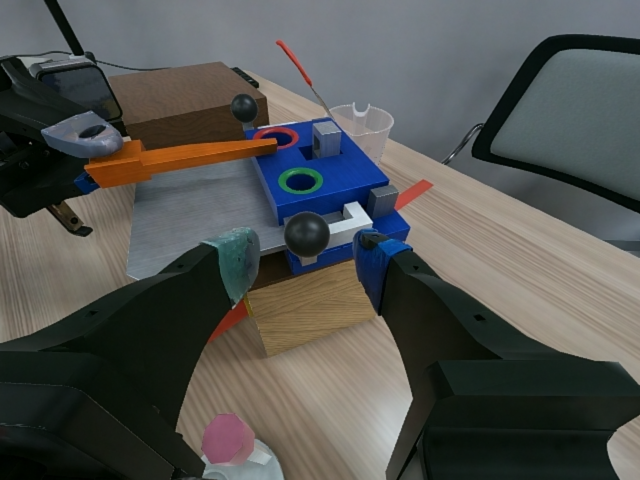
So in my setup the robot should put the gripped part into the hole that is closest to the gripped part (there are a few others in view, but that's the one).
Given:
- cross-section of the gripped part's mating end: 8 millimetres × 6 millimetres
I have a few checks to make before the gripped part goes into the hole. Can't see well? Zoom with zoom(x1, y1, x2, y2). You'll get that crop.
zoom(220, 80, 340, 200)
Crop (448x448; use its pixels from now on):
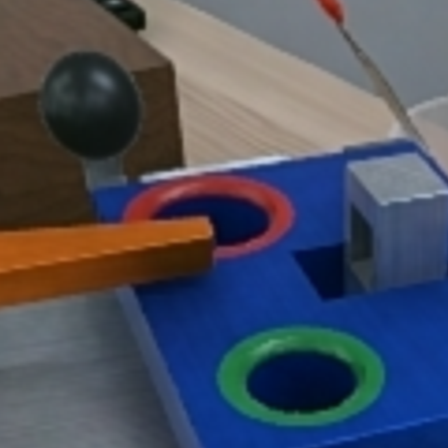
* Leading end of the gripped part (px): (211,243)
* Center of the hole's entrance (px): (361,246)
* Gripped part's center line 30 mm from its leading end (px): (38,272)
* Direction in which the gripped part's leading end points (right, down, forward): [0.92, -0.26, 0.28]
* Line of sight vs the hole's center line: 71.2°
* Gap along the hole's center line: 26.5 mm
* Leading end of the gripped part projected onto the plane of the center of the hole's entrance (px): (352,220)
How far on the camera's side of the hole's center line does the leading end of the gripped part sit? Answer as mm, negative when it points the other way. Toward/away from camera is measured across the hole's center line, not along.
-3.0
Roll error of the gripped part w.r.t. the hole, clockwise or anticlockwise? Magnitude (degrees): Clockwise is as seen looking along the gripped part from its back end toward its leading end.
Unclear from this view: somewhere between 25.0° clockwise and 11.0° anticlockwise. I'd look again from closer, or from another side.
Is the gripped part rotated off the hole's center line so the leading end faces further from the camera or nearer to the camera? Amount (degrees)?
Further, 1.1°
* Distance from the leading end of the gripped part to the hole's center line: 5.7 mm
